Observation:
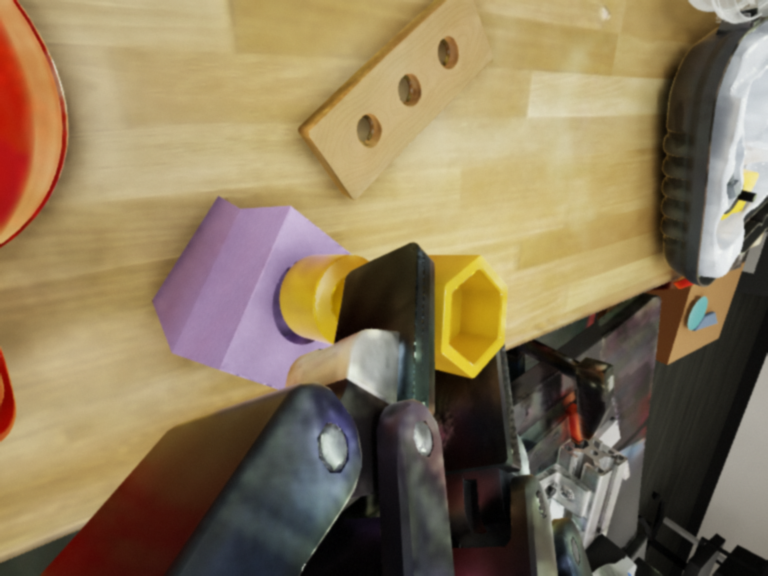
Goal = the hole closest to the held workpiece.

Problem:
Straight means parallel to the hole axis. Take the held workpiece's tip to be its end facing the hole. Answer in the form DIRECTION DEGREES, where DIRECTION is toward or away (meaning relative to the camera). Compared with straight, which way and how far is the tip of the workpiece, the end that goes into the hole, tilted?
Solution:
away 9
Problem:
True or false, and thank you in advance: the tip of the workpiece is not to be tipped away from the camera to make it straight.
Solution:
True
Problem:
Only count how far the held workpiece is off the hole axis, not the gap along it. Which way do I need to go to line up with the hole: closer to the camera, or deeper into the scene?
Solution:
Deeper into the scene.
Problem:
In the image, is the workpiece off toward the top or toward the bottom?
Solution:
Top
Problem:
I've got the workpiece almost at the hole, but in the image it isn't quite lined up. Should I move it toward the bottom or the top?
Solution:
bottom
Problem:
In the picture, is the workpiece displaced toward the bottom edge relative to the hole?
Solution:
No
